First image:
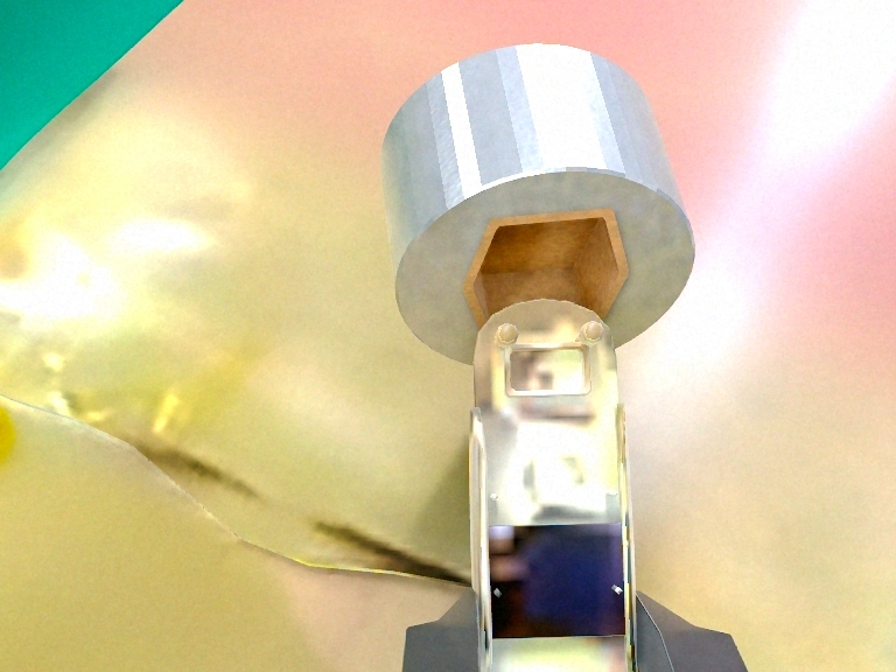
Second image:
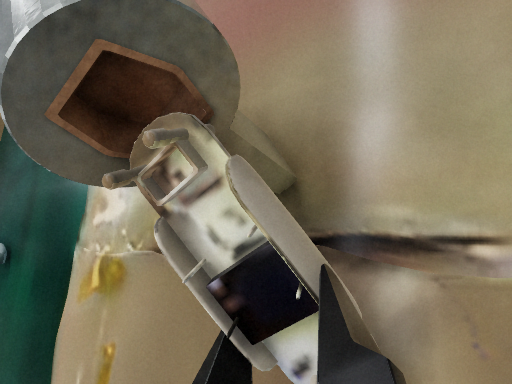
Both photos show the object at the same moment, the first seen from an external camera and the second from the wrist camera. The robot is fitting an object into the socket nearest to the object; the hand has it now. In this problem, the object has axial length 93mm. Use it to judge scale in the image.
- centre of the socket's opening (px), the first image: [546, 280]
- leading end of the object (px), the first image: [542, 298]
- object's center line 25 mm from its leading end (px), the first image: [547, 424]
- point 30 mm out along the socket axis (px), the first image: [573, 401]
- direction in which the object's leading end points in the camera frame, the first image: [-0.03, -0.99, 0.12]
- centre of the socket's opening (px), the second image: [141, 114]
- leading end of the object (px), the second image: [146, 127]
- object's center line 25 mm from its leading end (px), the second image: [203, 199]
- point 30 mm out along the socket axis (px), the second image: [174, 196]
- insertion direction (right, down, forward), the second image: [-0.44, -0.74, 0.51]
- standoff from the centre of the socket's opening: 3 mm
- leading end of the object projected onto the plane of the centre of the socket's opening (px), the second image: [143, 119]
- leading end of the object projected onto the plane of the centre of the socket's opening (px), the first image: [539, 285]

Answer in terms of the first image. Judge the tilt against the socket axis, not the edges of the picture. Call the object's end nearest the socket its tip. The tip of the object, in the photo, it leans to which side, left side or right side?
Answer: right

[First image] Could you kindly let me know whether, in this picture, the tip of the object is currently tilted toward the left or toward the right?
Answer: The tip is tilted toward the right.

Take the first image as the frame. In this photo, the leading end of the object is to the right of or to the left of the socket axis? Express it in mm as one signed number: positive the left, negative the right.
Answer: 2

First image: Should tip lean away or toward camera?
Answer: away

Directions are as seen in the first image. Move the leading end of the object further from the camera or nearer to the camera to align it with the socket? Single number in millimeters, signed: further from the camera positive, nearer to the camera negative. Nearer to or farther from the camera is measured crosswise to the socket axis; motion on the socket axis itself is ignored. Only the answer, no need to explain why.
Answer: -1

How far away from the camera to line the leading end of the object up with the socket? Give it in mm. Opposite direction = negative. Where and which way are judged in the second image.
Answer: -2
